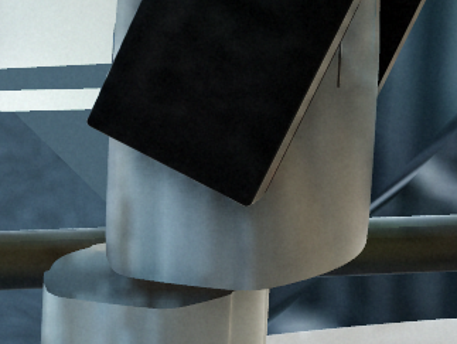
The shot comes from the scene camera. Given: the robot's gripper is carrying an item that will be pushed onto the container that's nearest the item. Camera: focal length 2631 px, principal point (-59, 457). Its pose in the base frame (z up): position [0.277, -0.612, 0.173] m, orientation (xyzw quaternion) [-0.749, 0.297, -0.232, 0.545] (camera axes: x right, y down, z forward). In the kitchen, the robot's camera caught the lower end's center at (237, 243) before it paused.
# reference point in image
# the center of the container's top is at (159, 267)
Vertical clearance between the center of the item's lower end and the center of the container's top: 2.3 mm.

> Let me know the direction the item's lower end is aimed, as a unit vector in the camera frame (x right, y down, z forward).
[-0.02, 0.95, 0.32]
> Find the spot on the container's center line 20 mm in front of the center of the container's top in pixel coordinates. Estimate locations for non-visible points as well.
(167, 104)
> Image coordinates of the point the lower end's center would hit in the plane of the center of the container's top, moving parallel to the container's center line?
(236, 261)
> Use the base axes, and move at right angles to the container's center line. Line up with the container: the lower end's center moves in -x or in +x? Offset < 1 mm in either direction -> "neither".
-x
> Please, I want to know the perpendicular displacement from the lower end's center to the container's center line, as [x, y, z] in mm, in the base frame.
[-10.3, 3.7, 0.0]
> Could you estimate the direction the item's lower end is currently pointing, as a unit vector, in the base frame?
[0.02, 0.01, -1.00]
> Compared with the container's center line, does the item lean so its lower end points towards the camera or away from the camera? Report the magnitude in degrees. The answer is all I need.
1 degree away
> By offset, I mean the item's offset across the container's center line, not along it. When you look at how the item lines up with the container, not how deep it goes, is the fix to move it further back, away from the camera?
No
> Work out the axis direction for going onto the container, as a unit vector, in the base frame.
[0.00, 0.00, -1.00]
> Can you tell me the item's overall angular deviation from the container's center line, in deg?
1
